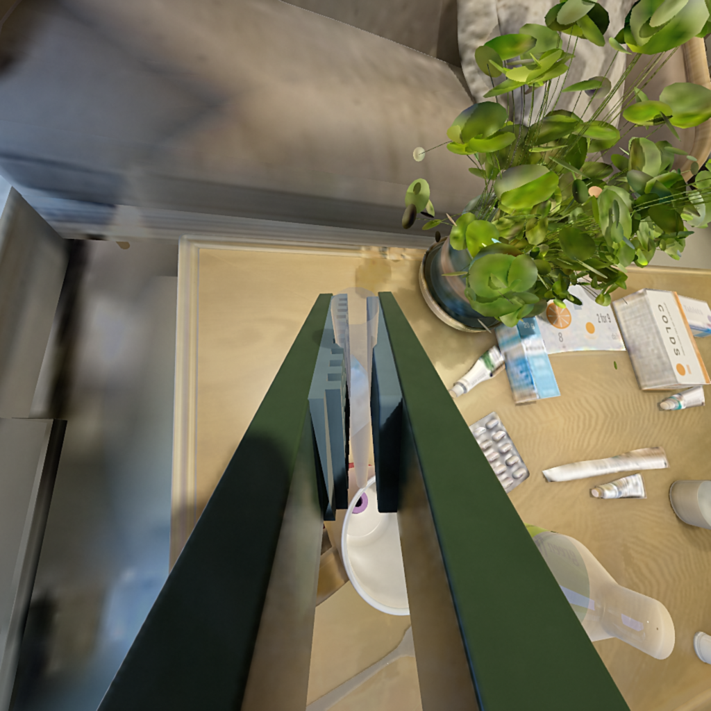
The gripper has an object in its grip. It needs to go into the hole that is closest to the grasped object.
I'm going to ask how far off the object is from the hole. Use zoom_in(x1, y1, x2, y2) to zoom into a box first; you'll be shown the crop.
zoom_in(310, 440, 410, 540)
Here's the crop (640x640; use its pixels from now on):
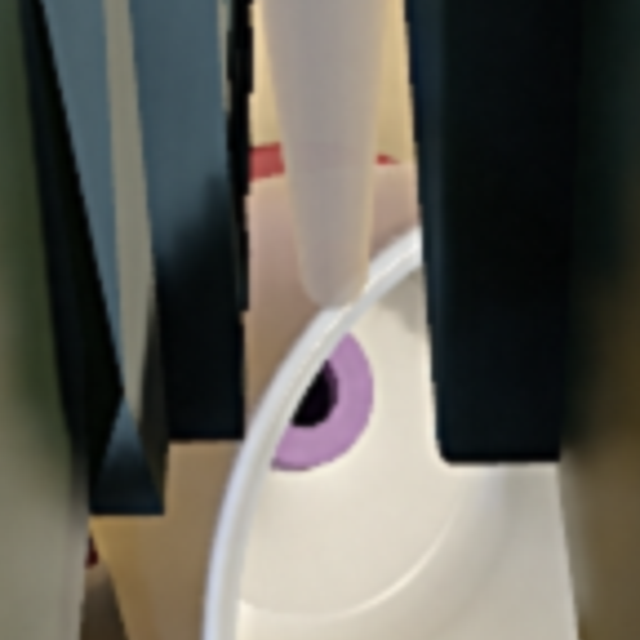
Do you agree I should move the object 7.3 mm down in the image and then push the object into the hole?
Not yet. Tilt the object's rear end 4° right, pivoting on its leading end. Then make that move, and push it straight in.
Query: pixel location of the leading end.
x=334, y=273
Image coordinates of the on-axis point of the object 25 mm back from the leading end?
x=332, y=237
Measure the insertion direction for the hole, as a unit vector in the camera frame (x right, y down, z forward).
[-0.05, 0.48, 0.88]
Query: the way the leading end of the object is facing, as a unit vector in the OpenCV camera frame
[0.02, 0.50, 0.86]
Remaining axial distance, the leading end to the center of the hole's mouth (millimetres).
Hard to tell from nearly end-on: about 60 to 92 mm. A side view would settle it.
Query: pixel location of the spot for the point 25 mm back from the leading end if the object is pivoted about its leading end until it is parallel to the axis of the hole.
x=350, y=245
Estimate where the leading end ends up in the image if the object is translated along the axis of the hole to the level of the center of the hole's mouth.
x=299, y=332
